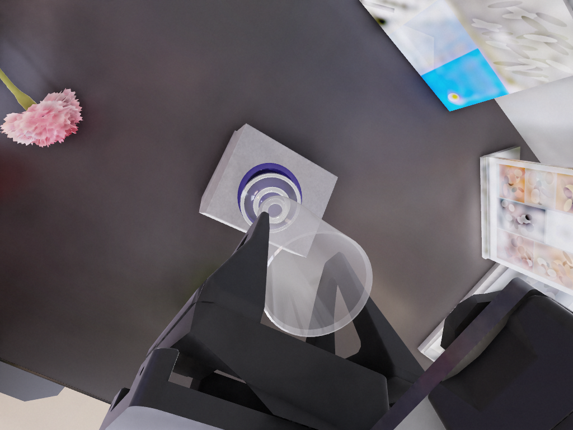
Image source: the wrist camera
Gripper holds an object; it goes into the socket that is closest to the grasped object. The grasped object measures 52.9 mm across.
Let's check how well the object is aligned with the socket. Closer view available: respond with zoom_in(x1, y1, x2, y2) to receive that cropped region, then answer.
zoom_in(120, 40, 450, 370)
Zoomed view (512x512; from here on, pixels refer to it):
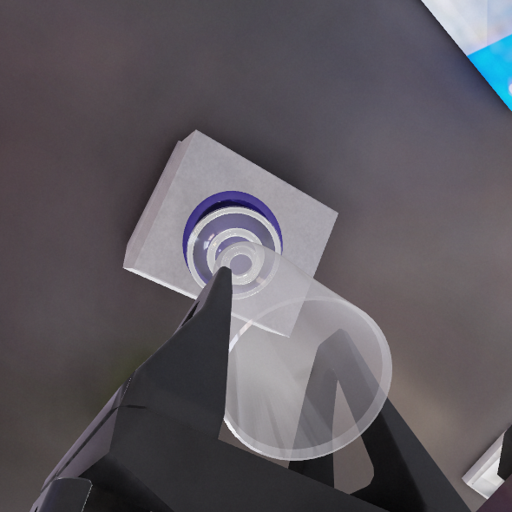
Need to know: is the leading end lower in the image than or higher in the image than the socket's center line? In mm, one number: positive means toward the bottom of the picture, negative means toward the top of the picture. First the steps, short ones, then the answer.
Leading end at [234, 253], socket at [234, 244]
Gap along the axis ≈ 17.7 mm
Pushed straight in, it lands at [223, 254]
Its miss has a component of 8.8 px toward the bottom of the picture
Scale that way ≈ 1.7 px/mm
Offset = 8.8 / 1.7 = 5.2 mm
So: 5.2
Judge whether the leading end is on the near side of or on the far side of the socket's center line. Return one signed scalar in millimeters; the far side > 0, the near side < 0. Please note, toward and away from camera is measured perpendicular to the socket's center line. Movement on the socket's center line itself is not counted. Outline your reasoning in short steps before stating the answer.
Leading end at [234, 253], socket at [234, 244]
Gap along the axis ≈ 17.7 mm
Pushed straight in, it lands at [223, 254]
Its miss has a component of 12.1 px to the near side
Scale that way ≈ 1.59 px/mm
Offset = 12.1 / 1.59 = 7.6 mm
So: -7.6
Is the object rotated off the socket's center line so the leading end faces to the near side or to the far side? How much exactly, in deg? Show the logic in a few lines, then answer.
Leading end at [234, 253]
50 mm back along its center line: [248, 278]
If it were straight, that would be at [273, 252]
The difference has a component of 23.9 px to the near side
At about 1.98 px/mm, that's 23.9 / 1.98 = 12.1 mm
Its back end leans asin(12.1 / 50) = 14° that way, so its leading end points to the far side
So: far side, 14 degrees
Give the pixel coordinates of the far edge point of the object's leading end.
[280, 253]
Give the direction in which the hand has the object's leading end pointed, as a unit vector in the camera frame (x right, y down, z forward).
[-0.18, -0.26, 0.95]
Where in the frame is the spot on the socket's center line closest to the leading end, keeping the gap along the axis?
[246, 243]
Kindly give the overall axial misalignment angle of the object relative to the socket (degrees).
19 degrees
